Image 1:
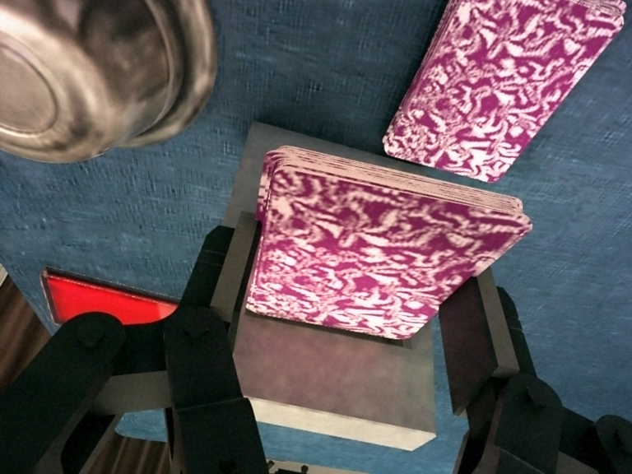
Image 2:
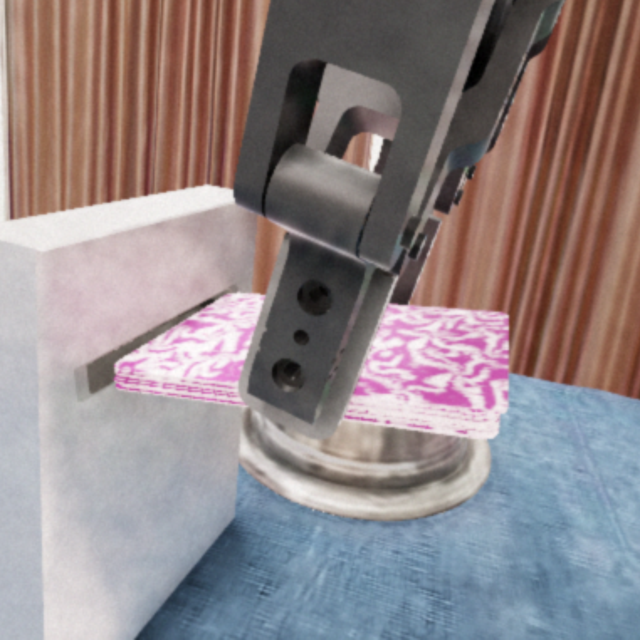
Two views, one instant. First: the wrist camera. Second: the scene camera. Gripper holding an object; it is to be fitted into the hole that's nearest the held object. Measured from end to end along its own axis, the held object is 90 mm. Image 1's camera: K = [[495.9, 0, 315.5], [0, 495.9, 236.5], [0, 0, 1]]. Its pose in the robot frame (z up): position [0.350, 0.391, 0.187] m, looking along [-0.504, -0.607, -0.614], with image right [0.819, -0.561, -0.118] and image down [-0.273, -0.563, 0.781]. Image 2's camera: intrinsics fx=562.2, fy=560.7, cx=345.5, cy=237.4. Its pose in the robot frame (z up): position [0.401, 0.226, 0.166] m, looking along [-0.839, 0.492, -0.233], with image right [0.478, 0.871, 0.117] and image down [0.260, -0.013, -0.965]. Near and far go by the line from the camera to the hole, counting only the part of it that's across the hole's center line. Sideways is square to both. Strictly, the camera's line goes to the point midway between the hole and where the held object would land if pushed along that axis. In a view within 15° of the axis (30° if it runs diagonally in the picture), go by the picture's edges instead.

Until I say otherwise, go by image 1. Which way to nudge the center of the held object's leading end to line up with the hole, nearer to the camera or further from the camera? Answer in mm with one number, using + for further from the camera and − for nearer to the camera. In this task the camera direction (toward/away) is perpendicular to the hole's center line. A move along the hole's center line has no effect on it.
0
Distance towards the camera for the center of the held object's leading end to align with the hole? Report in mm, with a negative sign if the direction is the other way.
0
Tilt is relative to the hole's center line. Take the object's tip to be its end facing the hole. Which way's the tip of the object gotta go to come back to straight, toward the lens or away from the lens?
Toward
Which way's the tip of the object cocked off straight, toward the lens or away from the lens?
Away
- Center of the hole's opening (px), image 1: (322, 319)
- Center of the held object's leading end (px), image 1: (324, 318)
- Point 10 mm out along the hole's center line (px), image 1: (329, 306)
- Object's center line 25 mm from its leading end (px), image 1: (339, 293)
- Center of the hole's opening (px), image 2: (174, 331)
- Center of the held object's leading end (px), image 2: (177, 331)
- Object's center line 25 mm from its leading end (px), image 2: (258, 340)
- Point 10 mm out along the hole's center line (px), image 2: (204, 340)
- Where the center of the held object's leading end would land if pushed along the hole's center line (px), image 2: (173, 330)
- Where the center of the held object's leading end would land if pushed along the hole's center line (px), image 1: (322, 320)
